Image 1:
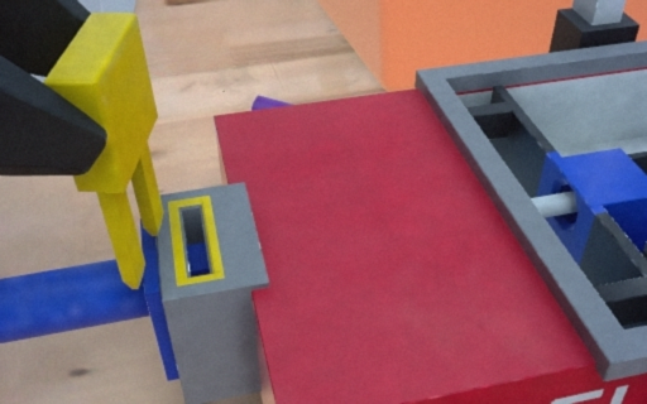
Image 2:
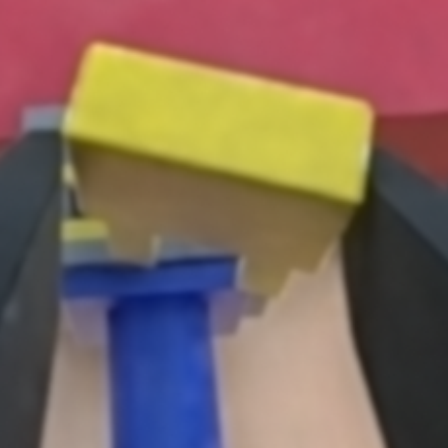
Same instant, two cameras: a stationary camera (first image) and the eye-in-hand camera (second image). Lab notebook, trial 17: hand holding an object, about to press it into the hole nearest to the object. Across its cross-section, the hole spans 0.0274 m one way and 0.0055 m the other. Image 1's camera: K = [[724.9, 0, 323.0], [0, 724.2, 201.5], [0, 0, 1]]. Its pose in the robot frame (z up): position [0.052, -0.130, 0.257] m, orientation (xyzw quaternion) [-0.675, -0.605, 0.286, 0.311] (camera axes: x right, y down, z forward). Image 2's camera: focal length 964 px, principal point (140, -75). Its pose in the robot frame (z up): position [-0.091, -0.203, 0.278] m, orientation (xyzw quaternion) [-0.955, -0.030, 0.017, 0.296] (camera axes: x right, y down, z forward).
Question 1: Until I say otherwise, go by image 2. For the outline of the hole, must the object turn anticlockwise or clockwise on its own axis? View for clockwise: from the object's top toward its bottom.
Anticlockwise

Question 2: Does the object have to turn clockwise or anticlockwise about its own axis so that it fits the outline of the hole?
Anticlockwise

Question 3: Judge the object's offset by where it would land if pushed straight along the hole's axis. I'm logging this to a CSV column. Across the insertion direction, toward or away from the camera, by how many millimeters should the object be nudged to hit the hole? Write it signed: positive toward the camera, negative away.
-12

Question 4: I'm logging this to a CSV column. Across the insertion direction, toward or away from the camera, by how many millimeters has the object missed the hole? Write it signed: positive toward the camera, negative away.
12

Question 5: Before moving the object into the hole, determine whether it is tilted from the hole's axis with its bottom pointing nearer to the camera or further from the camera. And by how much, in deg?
1 deg further

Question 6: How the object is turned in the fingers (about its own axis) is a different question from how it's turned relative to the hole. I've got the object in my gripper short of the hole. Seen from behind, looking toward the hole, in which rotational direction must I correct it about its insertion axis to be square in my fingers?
Counter-clockwise

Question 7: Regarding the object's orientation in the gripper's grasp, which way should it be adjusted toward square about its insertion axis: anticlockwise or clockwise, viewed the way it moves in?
Anticlockwise

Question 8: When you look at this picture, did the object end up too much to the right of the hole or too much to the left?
right

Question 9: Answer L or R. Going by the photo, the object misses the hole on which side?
R
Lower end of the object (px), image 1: (147, 256)
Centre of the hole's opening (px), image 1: (194, 237)
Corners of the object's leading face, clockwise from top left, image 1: (154, 224), (163, 224), (139, 291), (129, 290)
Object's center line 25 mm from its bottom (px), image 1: (127, 180)
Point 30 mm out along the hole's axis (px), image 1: (179, 147)
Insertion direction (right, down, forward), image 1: [0.01, 0.77, 0.64]
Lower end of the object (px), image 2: (196, 270)
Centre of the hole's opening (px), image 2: (151, 196)
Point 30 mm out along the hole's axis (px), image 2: (150, 122)
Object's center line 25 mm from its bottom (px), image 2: (203, 223)
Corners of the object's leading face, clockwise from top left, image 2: (120, 243), (276, 282), (274, 299), (116, 259)
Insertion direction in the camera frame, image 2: [0.01, 0.57, 0.82]
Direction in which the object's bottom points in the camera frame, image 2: [0.01, 0.55, 0.83]
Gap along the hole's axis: 0.2 cm
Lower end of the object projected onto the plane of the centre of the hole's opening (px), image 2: (195, 273)
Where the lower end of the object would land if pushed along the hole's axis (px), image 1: (148, 260)
